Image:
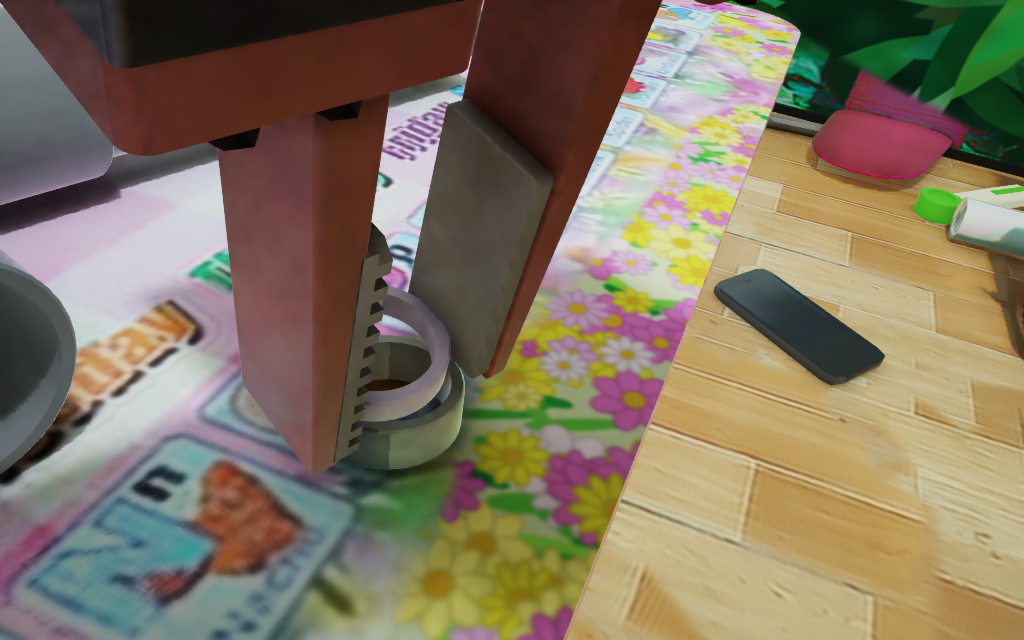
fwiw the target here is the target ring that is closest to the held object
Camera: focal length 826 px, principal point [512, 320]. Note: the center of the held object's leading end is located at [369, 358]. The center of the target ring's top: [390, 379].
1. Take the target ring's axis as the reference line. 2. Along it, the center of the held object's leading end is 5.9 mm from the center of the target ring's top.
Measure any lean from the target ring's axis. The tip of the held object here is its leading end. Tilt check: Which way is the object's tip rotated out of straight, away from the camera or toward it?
The tip is rotated 12° away from the camera.

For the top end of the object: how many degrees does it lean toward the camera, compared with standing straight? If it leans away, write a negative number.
+12°

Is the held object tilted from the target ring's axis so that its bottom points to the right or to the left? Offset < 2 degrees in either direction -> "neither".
left

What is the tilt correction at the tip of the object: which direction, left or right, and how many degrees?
Right, 5°

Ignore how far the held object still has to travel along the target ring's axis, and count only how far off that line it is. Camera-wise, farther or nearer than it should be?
Nearer

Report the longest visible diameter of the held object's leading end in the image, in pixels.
157 px

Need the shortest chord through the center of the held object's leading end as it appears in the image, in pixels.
121 px

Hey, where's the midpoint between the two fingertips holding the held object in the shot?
[380, 372]

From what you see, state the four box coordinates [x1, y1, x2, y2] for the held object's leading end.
[289, 301, 446, 423]

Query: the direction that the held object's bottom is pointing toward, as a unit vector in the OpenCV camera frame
[-0.23, 0.65, 0.72]

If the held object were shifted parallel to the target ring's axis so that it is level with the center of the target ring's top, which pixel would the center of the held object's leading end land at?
[368, 387]

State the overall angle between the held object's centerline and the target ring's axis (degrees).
13 degrees
